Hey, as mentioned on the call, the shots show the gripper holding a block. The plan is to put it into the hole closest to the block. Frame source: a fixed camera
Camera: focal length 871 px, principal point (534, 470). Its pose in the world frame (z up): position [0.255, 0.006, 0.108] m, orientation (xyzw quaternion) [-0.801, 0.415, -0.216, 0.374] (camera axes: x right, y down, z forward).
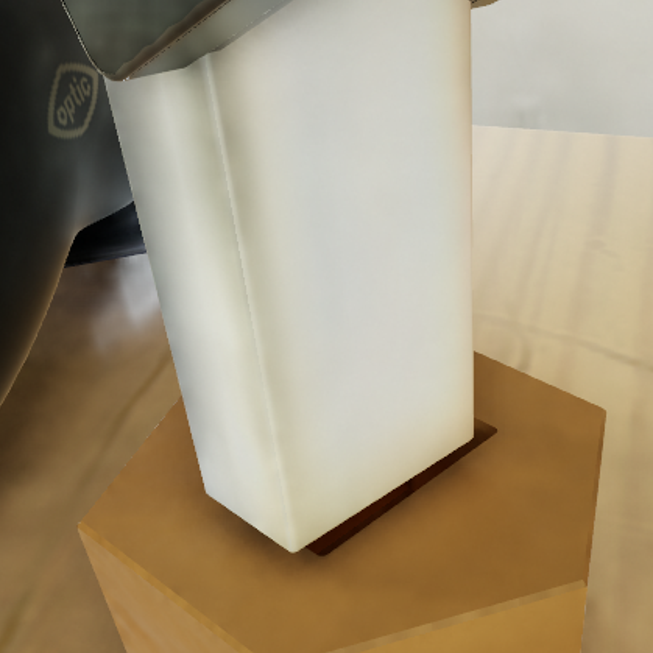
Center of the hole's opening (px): (367, 459)
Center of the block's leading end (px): (347, 465)
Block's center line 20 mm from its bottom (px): (327, 298)
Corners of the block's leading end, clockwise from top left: (204, 495), (389, 394), (476, 439), (293, 557)
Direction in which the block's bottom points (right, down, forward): [-0.04, 0.79, 0.61]
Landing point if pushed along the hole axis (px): (348, 479)

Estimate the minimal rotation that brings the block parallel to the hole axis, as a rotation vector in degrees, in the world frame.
[1, -1, 0]

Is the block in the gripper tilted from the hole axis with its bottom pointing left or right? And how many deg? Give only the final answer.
0°

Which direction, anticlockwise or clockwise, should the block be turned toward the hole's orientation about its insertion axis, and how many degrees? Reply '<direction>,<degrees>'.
anticlockwise,2

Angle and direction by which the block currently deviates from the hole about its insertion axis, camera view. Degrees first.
2° clockwise

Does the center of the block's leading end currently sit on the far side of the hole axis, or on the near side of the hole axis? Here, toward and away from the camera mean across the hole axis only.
Near side

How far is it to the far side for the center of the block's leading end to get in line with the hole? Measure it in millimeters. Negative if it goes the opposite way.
3.4

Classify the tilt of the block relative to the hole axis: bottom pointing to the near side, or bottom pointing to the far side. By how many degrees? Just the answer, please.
1° to the near side

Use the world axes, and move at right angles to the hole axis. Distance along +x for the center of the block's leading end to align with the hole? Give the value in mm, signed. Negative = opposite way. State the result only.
4.0

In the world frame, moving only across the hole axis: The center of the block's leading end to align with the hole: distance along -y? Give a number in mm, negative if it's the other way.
-0.9

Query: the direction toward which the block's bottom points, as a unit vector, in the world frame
[-0.02, -0.01, -1.00]
